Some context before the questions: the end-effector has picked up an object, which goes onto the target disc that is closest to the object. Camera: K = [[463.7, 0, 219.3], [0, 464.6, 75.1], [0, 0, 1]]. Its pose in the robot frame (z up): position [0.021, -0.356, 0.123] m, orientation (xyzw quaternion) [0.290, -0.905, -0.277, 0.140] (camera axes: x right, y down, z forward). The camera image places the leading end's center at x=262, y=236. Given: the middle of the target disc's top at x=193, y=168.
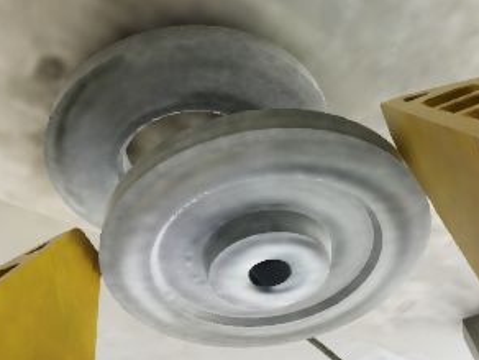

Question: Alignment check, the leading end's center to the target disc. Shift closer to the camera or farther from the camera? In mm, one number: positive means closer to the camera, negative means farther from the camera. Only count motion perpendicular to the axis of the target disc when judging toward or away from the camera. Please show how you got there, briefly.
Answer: Leading end at x=262, y=236, target disc at x=193, y=168
Gap along the axis ≈ 24.9 mm
Pushed straight on, it lands at x=251, y=175
Its miss has a component of 14.4 px farther from the camera
Scale that way ≈ 1.97 px/mm
Offset = 14.4 / 1.97 = 7.3 mm
So: 7.3
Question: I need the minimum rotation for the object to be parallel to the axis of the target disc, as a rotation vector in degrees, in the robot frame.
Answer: [-2, -3, 0]
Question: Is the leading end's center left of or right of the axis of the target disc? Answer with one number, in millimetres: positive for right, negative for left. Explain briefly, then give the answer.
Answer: Leading end at x=262, y=236, target disc at x=193, y=168
Gap along the axis ≈ 24.9 mm
Pushed straight on, it lands at x=251, y=175
Its miss has a component of 55.9 px right
Scale that way ≈ 2.87 px/mm
Offset = 55.9 / 2.87 = 19.5 mm
So: 19.5
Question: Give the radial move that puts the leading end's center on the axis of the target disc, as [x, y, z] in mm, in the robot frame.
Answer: [19.2, 7.8, 0.0]
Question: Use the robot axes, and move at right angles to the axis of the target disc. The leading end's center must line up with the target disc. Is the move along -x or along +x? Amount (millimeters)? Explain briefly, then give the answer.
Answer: Move right ≈ -19.5 mm, along [-0.74, -0.68, 0.00]
Move farther from the camera ≈ -7.3 mm, along [-0.68, 0.74, 0.00]
x: -19.5 × -0.74 + -7.3 × -0.68 = 19.4 mm
So: 19.4 mm +x
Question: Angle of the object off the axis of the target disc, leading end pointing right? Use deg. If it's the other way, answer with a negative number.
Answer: 1
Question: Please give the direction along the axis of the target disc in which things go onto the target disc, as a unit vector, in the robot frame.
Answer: [0.00, 0.00, -1.00]
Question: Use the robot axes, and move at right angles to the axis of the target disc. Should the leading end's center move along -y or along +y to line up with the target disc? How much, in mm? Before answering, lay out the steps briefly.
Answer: Move right ≈ -19.5 mm, along [-0.74, -0.68, 0.00]
Move farther from the camera ≈ -7.3 mm, along [-0.68, 0.74, 0.00]
y: -19.5 × -0.68 + -7.3 × 0.74 = 7.9 mm
So: 7.9 mm +y
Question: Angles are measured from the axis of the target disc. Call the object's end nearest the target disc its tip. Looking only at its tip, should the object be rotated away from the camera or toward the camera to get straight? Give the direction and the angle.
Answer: Toward the camera, 4°
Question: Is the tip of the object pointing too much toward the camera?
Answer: No
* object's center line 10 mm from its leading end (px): x=268, y=264
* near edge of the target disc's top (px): x=172, y=55
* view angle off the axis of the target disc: 47 deg
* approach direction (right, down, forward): [-0.09, -0.58, 0.81]
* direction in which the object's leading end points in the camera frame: [-0.07, -0.53, 0.85]
